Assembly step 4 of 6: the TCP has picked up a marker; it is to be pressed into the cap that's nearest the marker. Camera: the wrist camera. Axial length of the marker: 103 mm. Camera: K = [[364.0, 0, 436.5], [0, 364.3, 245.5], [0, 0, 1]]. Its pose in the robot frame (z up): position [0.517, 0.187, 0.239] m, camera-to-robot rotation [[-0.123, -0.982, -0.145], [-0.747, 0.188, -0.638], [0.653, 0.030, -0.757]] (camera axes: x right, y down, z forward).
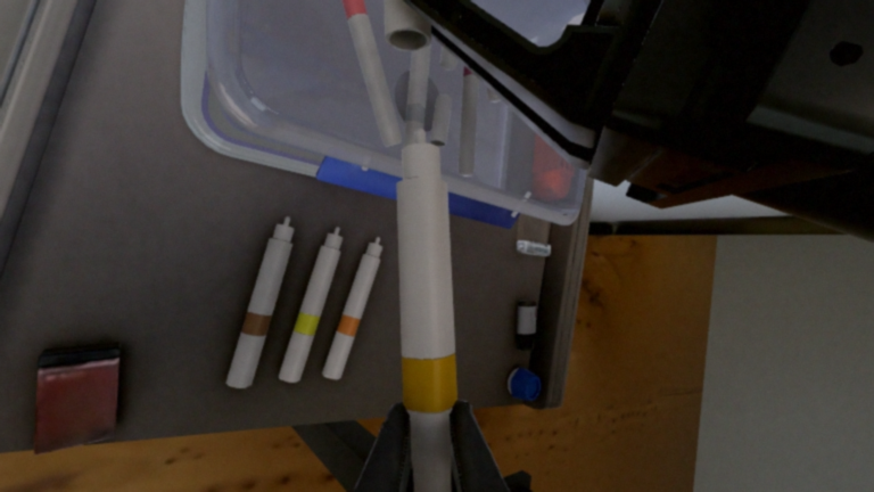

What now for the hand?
Tilt the marker's tail end 9.7° further from the camera, pivoting on its leading end. Move the marker 3.1 mm to the left and 9.5 mm further from the camera. Then push it straight in.
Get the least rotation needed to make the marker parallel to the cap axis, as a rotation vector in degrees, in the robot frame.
[-1, -9, 5]
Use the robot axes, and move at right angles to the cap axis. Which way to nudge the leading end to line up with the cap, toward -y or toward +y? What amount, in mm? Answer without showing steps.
3.2 mm -y
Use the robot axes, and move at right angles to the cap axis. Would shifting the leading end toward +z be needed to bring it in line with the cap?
no
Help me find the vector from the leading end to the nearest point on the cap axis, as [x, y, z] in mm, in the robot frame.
[-0.5, -3.2, -9.4]
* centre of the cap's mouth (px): [408, 40]
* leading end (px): [419, 128]
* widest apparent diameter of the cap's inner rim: 38 px
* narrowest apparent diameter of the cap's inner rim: 19 px
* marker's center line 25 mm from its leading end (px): [423, 218]
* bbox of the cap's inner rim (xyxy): [389, 30, 426, 49]
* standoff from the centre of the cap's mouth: 28.3 mm
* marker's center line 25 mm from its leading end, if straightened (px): [420, 219]
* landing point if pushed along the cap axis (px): [419, 22]
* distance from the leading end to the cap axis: 10.0 mm
